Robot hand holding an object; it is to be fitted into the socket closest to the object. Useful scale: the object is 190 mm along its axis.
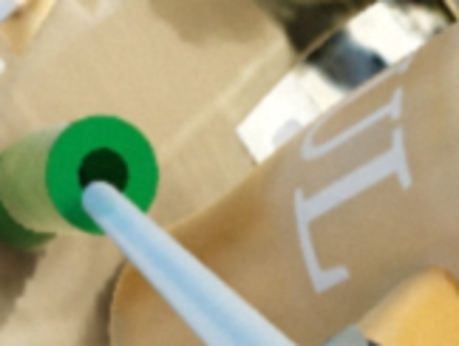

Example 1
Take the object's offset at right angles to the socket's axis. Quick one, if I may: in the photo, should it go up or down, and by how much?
Up, 5.4 mm
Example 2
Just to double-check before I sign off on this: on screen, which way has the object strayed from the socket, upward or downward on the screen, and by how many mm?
Downward, 5.4 mm
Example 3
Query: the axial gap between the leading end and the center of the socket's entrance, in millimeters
4.8
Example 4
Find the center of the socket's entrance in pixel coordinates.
(103, 174)
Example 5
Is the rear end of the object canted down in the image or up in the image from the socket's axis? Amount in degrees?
9° down
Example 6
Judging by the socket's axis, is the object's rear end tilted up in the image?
No
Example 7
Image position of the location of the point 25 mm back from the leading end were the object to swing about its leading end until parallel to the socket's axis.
(138, 197)
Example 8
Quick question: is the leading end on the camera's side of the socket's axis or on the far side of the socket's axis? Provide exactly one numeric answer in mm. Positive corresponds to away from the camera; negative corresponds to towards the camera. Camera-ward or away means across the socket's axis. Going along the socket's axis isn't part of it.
-2.9
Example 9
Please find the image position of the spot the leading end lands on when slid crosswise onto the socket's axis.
(110, 173)
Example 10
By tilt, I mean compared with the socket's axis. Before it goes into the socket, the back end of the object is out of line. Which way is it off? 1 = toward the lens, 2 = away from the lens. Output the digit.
1
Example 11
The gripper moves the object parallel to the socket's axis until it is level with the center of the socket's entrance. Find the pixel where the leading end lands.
(92, 199)
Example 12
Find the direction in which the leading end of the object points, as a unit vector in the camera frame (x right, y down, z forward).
[-0.17, -0.02, 0.98]
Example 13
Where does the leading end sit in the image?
(99, 199)
